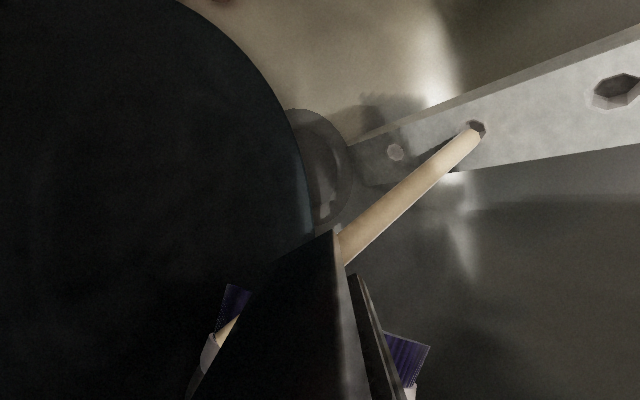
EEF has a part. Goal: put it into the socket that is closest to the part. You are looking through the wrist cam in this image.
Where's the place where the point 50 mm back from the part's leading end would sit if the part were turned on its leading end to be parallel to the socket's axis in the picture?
[431, 182]
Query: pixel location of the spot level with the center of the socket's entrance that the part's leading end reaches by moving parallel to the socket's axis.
[470, 136]
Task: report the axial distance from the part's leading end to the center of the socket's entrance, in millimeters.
1.8 mm
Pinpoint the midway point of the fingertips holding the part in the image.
[317, 275]
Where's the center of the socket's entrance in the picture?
[471, 131]
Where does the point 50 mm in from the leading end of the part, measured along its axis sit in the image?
[417, 183]
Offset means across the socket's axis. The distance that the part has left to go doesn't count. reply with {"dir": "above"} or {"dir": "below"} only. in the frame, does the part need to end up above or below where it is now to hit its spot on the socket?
{"dir": "above"}
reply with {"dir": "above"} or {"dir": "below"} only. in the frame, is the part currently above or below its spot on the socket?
{"dir": "below"}
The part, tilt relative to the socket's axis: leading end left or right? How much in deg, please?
Right, 7°
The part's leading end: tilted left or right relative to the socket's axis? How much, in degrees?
Right, 7°
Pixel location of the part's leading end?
[469, 138]
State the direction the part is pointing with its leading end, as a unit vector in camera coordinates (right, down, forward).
[0.74, -0.53, 0.42]
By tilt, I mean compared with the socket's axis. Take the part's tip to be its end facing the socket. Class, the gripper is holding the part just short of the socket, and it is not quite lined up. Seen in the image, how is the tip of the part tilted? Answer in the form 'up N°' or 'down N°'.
up 5°
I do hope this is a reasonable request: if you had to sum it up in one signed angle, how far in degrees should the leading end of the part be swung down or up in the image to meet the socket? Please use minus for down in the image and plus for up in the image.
-5°
